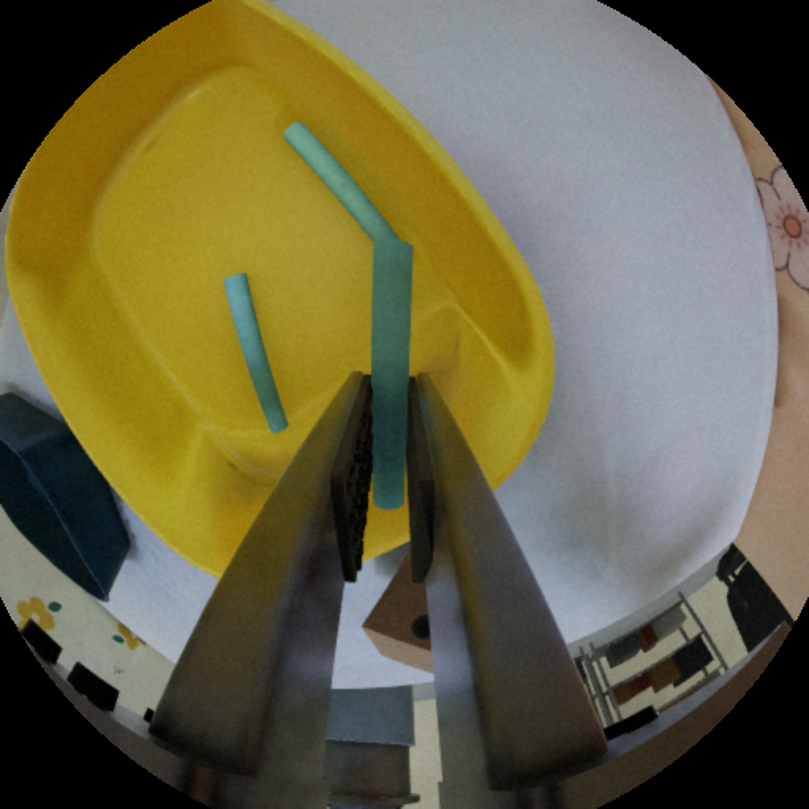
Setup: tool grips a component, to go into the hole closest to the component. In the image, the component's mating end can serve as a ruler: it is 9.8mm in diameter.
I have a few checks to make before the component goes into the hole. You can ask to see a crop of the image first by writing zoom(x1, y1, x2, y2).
zoom(200, 400, 510, 710)
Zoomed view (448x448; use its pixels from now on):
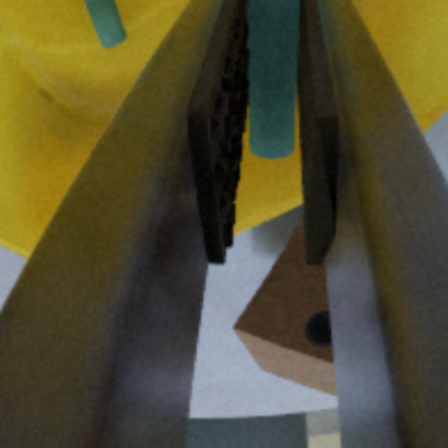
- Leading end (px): (271, 149)
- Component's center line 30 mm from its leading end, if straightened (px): (234, 17)
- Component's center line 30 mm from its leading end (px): (273, 5)
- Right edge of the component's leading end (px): (294, 147)
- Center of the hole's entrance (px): (326, 328)
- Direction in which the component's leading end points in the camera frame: [-0.02, 0.98, 0.18]
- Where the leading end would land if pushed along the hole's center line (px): (325, 315)
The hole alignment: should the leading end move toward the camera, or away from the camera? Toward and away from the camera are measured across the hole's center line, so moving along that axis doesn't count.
Toward
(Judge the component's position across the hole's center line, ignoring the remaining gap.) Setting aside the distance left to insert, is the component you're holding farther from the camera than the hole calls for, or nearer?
Farther
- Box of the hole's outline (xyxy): [308, 314, 343, 343]
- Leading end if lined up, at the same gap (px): (271, 164)
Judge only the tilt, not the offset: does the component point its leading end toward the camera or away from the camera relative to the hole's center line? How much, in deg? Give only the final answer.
Toward, 9 degrees
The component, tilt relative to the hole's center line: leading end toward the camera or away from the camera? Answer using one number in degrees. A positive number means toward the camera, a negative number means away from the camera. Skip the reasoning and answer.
9
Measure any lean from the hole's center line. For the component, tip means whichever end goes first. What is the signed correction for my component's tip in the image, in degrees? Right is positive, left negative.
15°
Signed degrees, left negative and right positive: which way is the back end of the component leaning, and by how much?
+15°
